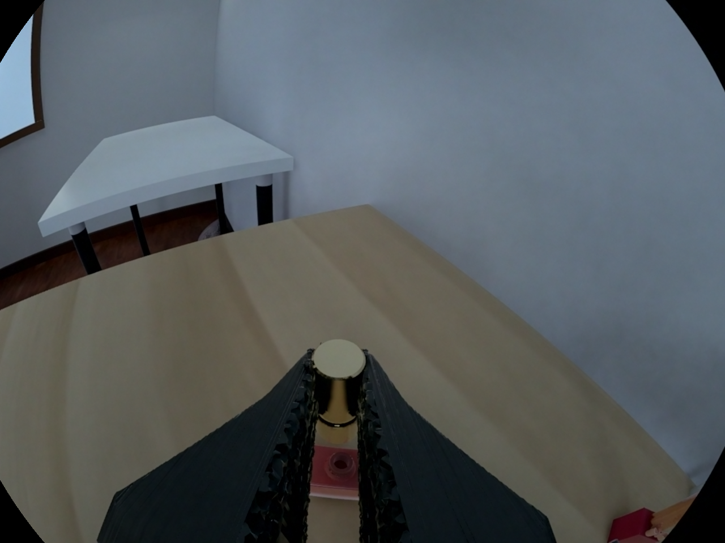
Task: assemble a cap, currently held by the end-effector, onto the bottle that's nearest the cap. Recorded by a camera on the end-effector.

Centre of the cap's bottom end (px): [337, 424]
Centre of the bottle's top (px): [341, 462]
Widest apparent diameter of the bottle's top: 24 px
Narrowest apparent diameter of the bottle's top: 21 px
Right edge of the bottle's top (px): [353, 464]
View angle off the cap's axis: 25.7°
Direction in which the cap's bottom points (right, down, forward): [-0.07, 0.83, 0.55]
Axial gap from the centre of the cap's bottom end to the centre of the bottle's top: 20 mm
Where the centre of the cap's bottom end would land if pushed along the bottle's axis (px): [335, 440]
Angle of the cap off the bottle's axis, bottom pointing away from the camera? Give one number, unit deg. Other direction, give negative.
-2.9
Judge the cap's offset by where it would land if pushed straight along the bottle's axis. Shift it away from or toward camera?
Toward
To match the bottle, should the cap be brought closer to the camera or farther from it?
Closer
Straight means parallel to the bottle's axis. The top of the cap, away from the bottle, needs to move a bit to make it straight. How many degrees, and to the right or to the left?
4.0° to the right
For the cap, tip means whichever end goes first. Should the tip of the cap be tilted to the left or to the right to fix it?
The tip should be tilted to the left.
